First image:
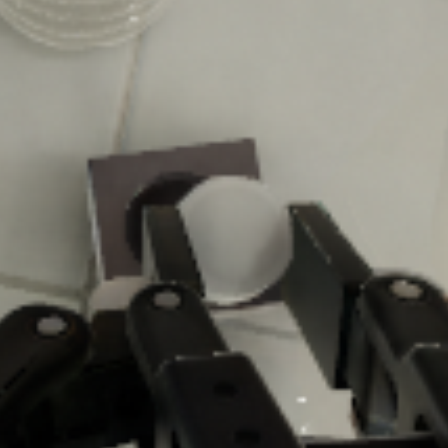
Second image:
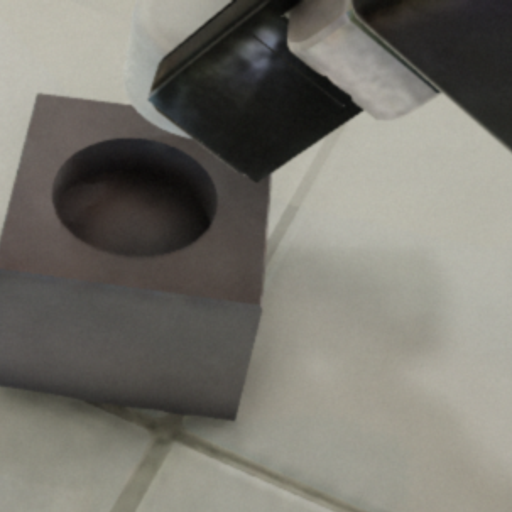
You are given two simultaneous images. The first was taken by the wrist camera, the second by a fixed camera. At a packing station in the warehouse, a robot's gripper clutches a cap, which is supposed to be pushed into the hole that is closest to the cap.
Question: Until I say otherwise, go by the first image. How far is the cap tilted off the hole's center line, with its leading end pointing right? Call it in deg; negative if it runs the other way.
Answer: -1

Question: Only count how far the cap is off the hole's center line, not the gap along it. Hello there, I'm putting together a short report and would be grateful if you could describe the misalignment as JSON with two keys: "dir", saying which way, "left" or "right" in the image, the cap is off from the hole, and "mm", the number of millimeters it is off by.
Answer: {"dir": "right", "mm": 6.8}

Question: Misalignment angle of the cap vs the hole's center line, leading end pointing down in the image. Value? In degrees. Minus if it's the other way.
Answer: -1

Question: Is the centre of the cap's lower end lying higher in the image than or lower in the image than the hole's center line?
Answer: Lower
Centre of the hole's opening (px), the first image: (179, 225)
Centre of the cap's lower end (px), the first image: (222, 244)
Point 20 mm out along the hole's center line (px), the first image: (190, 207)
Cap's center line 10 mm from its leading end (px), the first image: (232, 236)
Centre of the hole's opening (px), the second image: (134, 195)
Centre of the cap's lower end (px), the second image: (206, 85)
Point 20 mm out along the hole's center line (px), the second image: (144, 101)
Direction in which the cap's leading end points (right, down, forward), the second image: [-0.03, 0.65, 0.76]
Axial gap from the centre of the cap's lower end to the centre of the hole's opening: 19.9 mm
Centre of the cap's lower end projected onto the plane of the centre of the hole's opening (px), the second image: (192, 178)
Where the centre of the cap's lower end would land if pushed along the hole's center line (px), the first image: (208, 258)
